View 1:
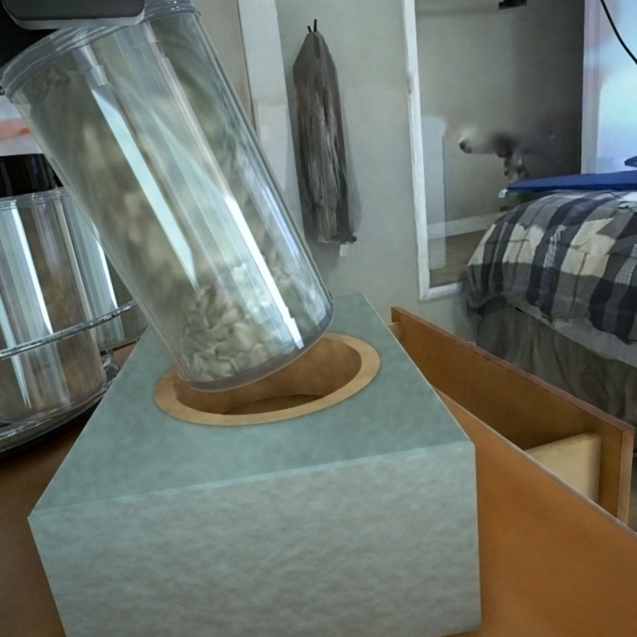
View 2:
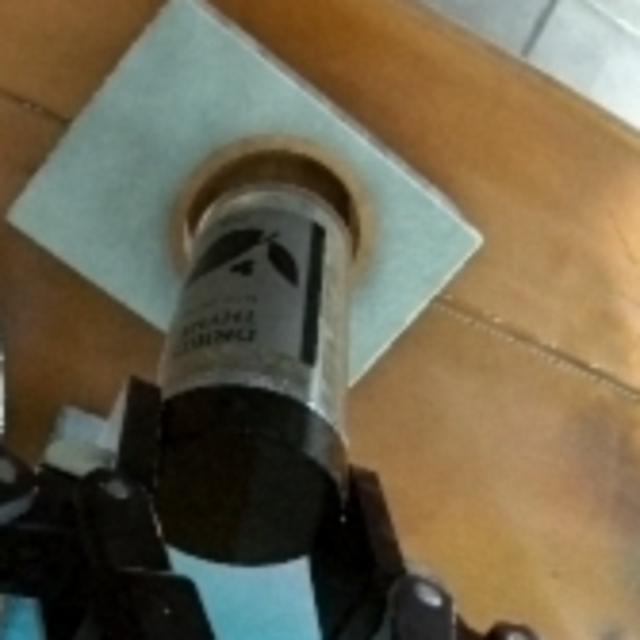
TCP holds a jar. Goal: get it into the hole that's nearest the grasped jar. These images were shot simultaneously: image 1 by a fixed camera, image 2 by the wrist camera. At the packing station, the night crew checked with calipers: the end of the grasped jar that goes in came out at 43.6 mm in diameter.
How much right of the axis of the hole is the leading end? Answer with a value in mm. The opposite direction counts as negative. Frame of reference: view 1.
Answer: -1
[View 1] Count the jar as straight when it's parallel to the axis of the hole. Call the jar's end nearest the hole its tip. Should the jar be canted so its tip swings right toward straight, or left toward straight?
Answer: Left
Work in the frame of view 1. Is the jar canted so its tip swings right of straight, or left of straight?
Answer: Right
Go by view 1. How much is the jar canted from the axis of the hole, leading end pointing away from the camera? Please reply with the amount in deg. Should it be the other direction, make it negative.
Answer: 2
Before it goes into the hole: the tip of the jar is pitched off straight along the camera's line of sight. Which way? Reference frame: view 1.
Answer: Away from the lens
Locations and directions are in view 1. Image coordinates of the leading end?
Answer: [262, 344]
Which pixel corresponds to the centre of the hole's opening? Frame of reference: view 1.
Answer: [268, 369]
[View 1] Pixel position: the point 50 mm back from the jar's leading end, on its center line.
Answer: [164, 162]
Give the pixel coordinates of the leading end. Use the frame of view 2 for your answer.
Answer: [273, 245]
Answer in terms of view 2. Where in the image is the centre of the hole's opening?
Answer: [272, 235]
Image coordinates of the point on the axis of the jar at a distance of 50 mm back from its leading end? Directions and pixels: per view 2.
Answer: [254, 371]
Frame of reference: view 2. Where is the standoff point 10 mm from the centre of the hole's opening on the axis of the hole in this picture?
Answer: [275, 247]
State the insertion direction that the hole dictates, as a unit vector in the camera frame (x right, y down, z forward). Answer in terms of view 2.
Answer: [-0.08, -0.33, 0.94]
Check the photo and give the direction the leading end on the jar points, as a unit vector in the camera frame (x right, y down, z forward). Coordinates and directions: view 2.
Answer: [0.08, -0.57, 0.82]
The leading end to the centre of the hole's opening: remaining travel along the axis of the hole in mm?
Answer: 7 mm
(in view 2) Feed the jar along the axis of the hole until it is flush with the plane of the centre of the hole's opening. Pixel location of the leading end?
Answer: [271, 237]
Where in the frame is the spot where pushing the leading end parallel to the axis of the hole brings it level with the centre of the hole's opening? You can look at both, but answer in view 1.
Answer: [266, 370]
